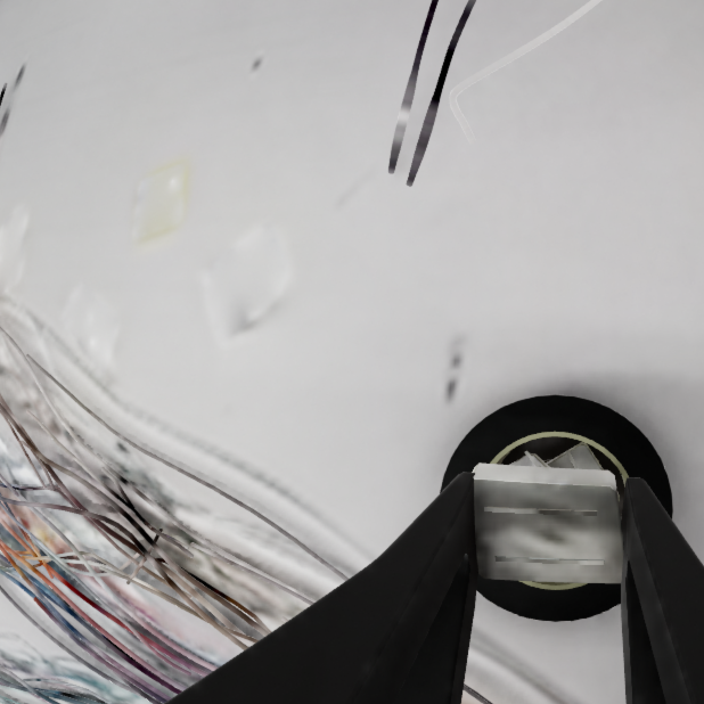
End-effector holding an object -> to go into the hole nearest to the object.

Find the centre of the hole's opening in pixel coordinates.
[555, 512]
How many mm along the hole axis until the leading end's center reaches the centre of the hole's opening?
Can't tell exactly from nearly end-on: probably 17 to 32 mm. A look from the side would help.
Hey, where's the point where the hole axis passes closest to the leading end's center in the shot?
[548, 541]
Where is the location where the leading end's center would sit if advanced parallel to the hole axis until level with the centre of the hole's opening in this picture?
[557, 491]
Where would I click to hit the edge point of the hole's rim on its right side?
[632, 512]
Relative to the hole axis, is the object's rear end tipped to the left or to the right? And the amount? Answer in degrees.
0°
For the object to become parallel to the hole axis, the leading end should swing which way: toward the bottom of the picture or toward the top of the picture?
down
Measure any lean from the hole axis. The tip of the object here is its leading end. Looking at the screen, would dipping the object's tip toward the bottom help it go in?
Yes
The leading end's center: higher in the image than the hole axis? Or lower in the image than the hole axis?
higher
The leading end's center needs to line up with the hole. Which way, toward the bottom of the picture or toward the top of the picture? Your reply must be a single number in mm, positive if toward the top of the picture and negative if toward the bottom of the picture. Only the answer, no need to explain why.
-5.2
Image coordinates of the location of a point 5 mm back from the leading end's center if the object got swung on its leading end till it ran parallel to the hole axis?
[550, 519]
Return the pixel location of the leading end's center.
[551, 514]
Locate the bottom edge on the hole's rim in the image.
[555, 586]
